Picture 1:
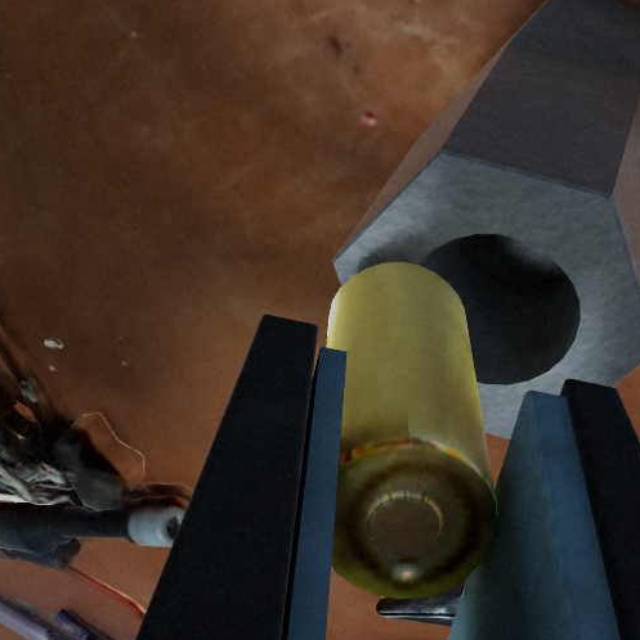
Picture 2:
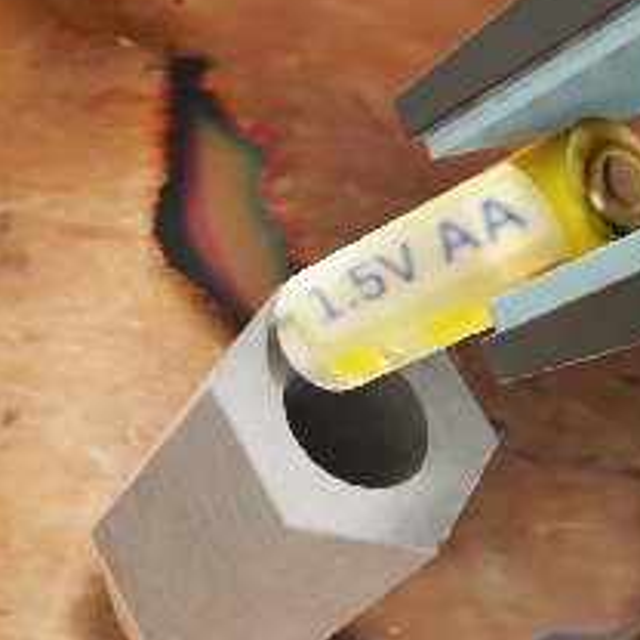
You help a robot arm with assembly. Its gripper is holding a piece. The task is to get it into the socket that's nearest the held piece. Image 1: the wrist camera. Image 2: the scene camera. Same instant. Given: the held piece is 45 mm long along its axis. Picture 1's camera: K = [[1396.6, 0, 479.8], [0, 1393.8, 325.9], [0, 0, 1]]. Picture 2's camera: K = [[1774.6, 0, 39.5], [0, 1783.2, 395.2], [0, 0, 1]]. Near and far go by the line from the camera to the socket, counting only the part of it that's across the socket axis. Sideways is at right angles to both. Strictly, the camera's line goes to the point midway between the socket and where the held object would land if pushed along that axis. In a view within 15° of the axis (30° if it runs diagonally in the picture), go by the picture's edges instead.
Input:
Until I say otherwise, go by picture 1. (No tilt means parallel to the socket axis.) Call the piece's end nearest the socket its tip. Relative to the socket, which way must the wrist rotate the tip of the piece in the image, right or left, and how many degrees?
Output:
Right, 11 degrees

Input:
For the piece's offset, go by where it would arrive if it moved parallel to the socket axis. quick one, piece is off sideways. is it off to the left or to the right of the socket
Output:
to the left

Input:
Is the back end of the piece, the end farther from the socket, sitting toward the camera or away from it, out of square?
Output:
Toward the camera
